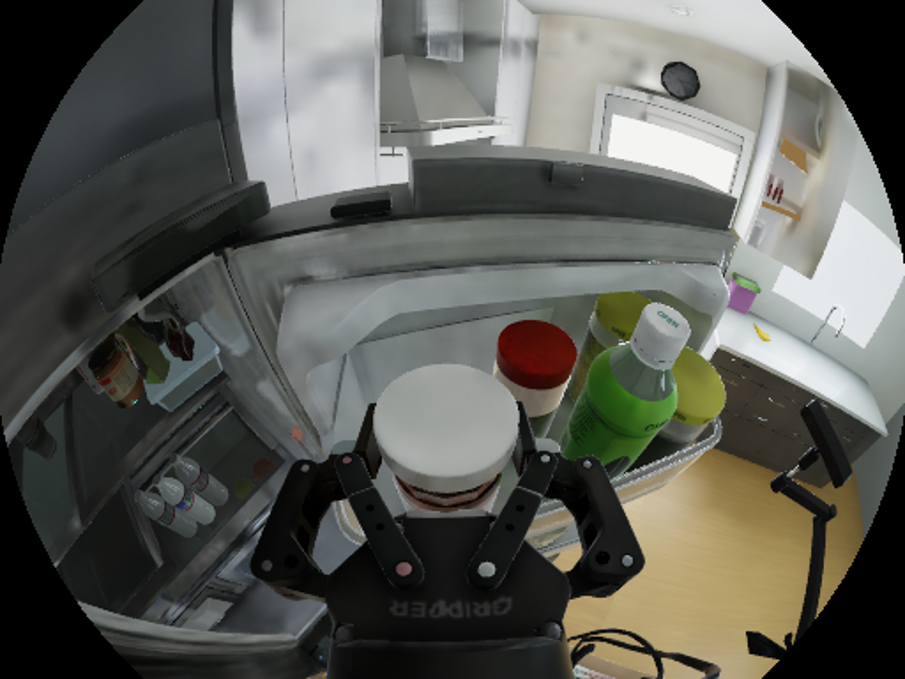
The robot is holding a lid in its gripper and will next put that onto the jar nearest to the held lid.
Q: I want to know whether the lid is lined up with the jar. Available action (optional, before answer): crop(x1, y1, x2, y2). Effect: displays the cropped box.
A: crop(310, 300, 560, 550)
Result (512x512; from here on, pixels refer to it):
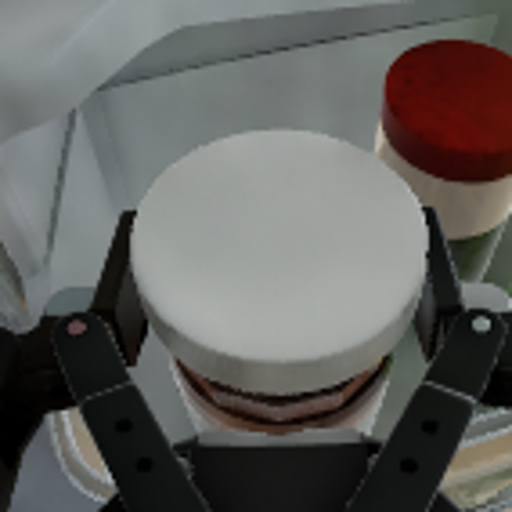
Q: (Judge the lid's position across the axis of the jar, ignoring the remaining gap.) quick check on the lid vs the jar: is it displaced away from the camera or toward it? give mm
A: toward the camera, 2.6 mm
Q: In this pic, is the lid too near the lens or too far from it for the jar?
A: Too near
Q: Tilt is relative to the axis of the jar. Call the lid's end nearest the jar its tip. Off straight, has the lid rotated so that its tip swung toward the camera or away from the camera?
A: Toward the camera
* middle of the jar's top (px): (280, 299)
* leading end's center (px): (279, 266)
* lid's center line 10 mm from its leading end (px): (279, 243)
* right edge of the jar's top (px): (394, 293)
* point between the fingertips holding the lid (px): (278, 216)
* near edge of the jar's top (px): (284, 407)
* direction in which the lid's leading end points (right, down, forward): [-0.01, 0.79, 0.61]
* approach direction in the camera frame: [0.00, 0.74, 0.67]
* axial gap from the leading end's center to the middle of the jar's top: 22.7 mm
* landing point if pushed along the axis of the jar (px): (281, 307)
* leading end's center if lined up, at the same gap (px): (279, 258)
